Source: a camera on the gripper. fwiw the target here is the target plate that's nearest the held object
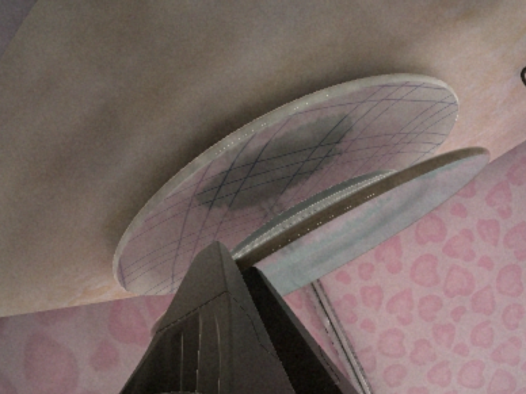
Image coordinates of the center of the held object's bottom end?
[310, 228]
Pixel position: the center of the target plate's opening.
[300, 212]
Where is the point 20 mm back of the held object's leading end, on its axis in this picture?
[326, 256]
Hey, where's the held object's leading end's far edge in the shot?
[318, 242]
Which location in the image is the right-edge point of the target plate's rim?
[446, 134]
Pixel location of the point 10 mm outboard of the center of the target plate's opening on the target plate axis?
[307, 225]
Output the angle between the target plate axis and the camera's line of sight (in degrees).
75°
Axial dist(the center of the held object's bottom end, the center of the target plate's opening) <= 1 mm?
no
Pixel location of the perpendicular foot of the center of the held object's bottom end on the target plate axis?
[311, 233]
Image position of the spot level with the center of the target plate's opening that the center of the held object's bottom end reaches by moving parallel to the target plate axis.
[298, 205]
